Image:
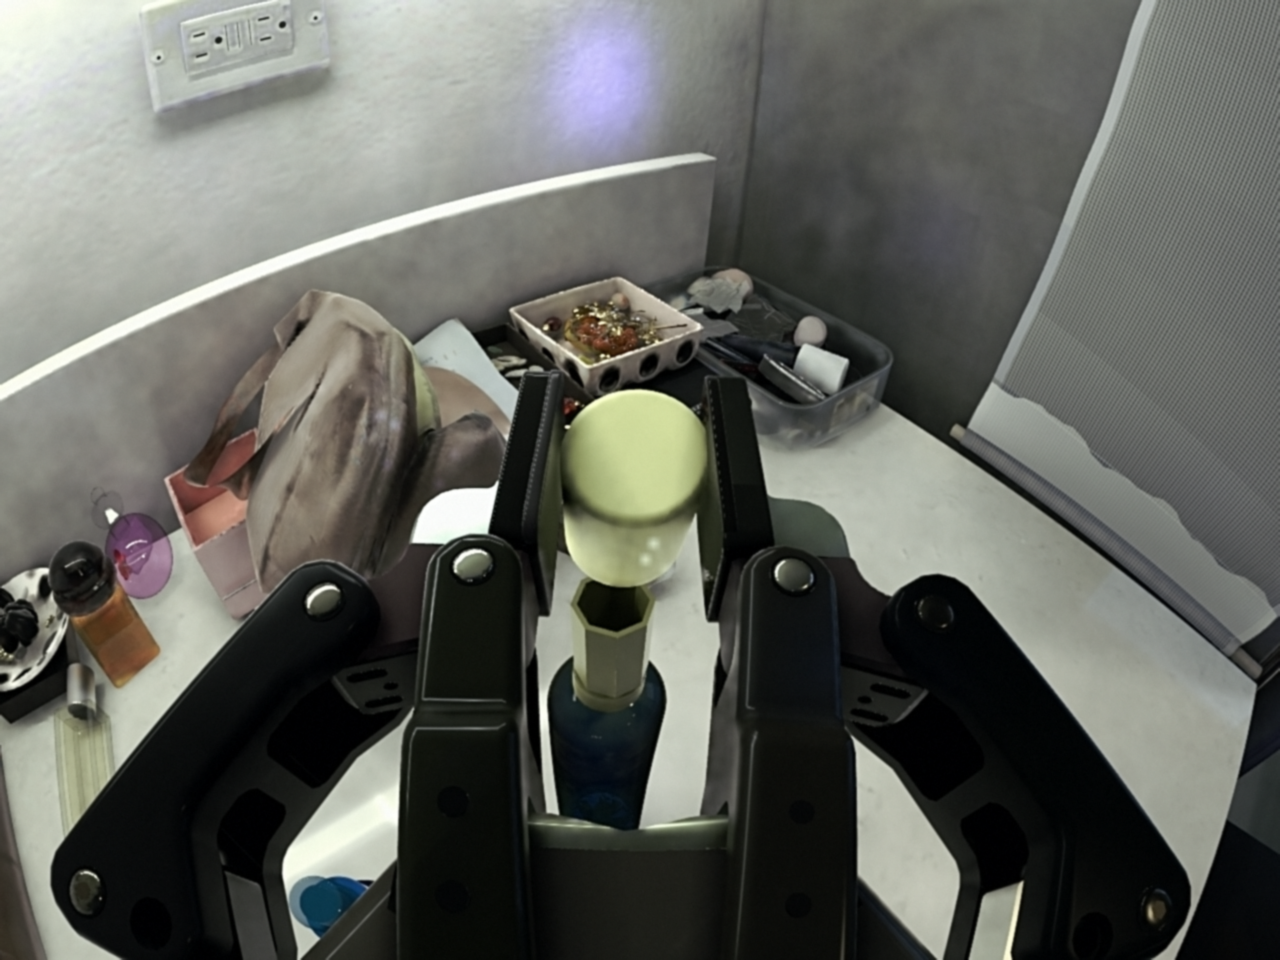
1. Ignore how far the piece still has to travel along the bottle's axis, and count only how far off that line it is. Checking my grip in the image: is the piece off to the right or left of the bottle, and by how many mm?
Right, 1.9 mm

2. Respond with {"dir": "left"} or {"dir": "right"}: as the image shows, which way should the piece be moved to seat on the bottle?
{"dir": "left"}

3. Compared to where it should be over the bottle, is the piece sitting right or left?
right

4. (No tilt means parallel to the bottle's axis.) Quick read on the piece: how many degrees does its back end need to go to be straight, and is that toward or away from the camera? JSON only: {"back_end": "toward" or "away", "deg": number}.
{"back_end": "away", "deg": 22}

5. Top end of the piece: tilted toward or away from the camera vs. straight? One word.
toward

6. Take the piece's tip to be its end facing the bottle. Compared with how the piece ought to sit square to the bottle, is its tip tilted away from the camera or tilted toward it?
Away from the camera

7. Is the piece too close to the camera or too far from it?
Too close

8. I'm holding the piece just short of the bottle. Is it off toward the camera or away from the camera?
It's off toward the camera.

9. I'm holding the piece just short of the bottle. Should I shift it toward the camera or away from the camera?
I should shift it away from the camera.
